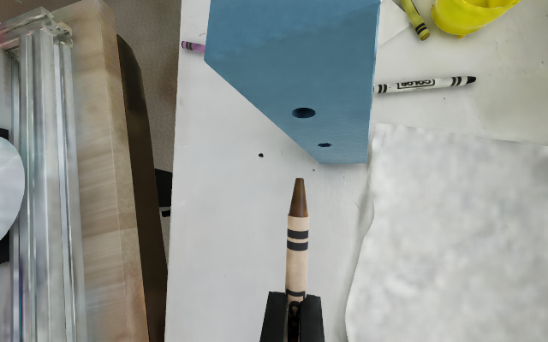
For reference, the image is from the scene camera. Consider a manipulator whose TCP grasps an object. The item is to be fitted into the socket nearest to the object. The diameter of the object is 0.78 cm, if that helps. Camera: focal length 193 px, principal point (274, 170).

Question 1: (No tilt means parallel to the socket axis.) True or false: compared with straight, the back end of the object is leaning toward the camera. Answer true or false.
false
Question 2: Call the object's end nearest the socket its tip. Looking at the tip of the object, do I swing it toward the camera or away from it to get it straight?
Away
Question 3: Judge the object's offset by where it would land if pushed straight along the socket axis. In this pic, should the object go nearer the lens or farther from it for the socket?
Farther
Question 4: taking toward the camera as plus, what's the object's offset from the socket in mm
+2.2 mm
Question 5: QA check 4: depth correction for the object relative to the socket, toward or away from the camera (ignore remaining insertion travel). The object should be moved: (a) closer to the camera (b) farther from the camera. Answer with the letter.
b
